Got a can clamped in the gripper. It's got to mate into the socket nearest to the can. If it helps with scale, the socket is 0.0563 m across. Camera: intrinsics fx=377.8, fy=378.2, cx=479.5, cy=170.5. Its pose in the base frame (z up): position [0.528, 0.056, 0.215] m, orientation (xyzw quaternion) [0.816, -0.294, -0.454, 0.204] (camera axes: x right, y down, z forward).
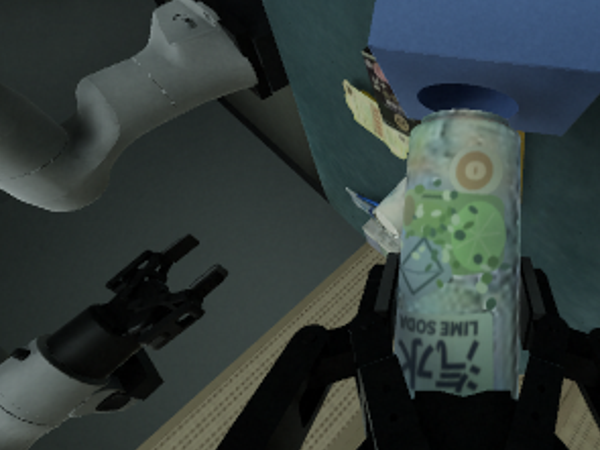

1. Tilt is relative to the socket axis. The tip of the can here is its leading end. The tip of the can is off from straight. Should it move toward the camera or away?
toward

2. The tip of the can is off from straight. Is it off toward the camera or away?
away

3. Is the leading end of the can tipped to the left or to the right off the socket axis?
left

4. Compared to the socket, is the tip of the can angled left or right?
Left.

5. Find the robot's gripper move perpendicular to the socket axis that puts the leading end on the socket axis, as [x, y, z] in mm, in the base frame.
[-16.0, -2.1, -5.9]

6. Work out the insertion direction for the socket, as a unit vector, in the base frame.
[0.19, 0.64, -0.74]

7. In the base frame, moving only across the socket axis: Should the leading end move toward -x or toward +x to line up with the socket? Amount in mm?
Can't tell exactly from this view: probably between 20 mm -x and 9 mm -x. I'd look again from closer, or from another side.

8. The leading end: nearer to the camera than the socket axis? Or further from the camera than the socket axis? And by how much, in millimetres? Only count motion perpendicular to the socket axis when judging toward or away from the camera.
Can't tell exactly from this view: probably between 24 mm nearer and 9 mm nearer. A closer look or another angle would help.

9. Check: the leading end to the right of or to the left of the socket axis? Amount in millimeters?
0 mm
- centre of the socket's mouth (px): x=467, y=104
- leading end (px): x=466, y=124
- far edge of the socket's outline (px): x=466, y=119
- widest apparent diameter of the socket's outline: 102 px
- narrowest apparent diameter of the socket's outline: 35 px
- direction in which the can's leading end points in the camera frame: [0.03, -0.98, 0.21]
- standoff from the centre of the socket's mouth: 16 mm
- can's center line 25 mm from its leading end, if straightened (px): x=460, y=172
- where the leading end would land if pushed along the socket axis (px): x=470, y=92
